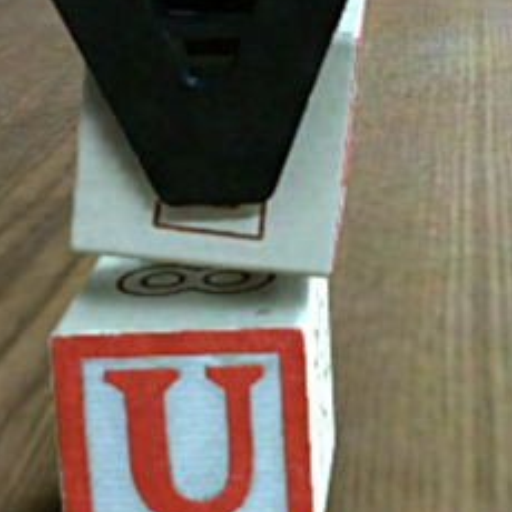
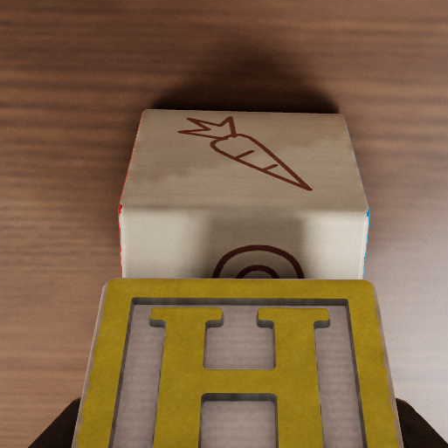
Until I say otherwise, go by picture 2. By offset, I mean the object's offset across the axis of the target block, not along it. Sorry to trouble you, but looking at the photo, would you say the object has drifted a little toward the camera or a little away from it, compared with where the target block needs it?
away
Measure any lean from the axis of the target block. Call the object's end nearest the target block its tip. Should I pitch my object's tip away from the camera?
Yes.
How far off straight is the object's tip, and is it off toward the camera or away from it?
9°, toward the camera
